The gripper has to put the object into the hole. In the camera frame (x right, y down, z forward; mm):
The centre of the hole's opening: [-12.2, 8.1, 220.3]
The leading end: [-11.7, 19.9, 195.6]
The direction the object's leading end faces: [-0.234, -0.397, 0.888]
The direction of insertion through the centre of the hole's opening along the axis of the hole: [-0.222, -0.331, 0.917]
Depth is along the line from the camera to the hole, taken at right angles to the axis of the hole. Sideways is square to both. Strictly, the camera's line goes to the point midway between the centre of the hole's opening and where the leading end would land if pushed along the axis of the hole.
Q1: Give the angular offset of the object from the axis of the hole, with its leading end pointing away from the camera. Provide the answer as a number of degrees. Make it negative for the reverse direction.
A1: -4
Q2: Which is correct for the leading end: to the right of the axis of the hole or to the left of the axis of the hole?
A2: left
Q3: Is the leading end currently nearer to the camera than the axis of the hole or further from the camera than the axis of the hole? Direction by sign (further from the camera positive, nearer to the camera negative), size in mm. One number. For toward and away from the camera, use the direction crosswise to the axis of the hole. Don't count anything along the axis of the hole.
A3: 0.6
